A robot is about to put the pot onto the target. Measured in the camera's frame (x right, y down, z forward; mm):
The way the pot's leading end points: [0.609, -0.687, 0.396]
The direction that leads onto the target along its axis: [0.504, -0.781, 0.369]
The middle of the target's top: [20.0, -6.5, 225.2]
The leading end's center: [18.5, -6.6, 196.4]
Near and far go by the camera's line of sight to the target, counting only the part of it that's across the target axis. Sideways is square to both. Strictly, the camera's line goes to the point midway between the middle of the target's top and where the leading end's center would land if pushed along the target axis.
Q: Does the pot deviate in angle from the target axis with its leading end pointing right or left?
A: Right
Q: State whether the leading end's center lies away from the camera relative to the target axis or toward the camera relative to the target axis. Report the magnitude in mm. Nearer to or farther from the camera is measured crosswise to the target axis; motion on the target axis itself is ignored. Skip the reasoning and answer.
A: Toward, 26.5 mm
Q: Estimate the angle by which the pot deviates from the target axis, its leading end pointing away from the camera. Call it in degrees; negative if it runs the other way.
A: +2
